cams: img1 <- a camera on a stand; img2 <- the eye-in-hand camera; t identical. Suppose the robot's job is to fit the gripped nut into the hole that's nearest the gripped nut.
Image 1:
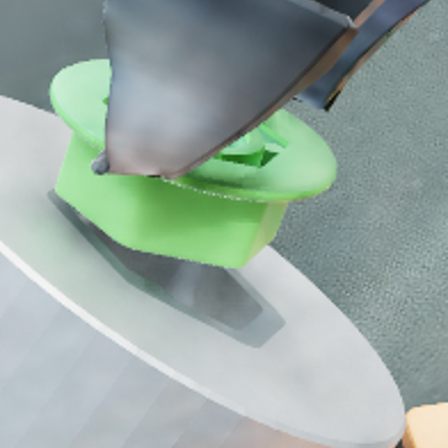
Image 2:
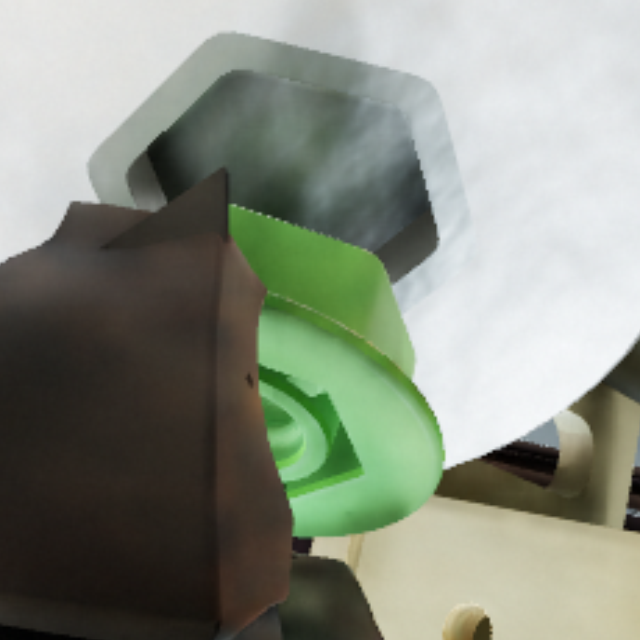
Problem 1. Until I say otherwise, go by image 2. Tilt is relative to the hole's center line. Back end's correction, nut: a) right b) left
a

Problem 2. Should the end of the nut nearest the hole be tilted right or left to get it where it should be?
left

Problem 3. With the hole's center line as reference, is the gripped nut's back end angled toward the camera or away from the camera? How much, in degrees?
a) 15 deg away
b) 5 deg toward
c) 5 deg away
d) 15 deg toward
a

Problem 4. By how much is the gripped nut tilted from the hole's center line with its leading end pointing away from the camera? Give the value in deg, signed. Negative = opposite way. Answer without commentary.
-15

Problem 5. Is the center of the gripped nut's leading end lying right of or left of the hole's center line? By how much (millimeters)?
0 mm

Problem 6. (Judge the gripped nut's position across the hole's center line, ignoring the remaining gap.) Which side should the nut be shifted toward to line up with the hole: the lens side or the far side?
the lens side

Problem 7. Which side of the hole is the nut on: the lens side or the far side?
the far side
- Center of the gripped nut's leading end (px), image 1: [166, 214]
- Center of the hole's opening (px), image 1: [169, 259]
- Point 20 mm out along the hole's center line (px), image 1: [263, 128]
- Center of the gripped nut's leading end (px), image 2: [267, 308]
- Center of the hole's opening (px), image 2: [283, 210]
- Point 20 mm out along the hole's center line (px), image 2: [264, 361]
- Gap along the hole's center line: 6 mm
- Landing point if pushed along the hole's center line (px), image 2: [273, 268]
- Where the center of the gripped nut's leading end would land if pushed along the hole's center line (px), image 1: [138, 253]
